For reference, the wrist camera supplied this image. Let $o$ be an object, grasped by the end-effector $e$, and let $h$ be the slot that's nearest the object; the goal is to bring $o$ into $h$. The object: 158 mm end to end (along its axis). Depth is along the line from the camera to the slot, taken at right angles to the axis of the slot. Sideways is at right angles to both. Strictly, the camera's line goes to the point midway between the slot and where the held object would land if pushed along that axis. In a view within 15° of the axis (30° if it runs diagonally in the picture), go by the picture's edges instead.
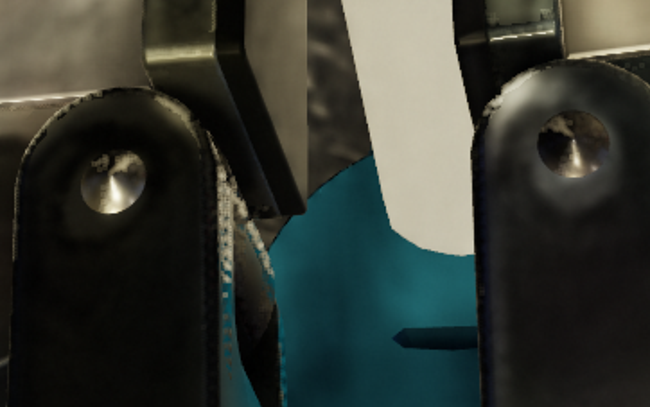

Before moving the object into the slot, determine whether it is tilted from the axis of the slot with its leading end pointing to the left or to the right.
left

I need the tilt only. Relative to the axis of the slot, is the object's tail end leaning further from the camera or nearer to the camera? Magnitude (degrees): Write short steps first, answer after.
If it were straight, the object would be seen about 20° from end-on
It's seen about 26° from end-on
Its tail end leans 26 - 20 = 6° further from the camera, so its leading end points nearer to the camera
Answer: further, 6 deg

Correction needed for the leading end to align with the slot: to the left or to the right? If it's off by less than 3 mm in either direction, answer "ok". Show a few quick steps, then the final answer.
Leading end at (463, 248), slot at (455, 338)
Gap along the axis ≈ 27.7 mm
Pushed straight in, it lands at (495, 332)
Its miss has a component of 39.6 px to the right
Scale that way ≈ 9.34 px/mm
Offset = 39.6 / 9.34 = 4.2 mm
Answer: left

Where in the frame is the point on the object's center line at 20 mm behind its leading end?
(437, 153)

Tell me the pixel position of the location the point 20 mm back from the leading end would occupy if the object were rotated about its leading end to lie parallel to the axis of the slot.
(436, 174)

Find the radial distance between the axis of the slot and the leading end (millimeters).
4.4 mm
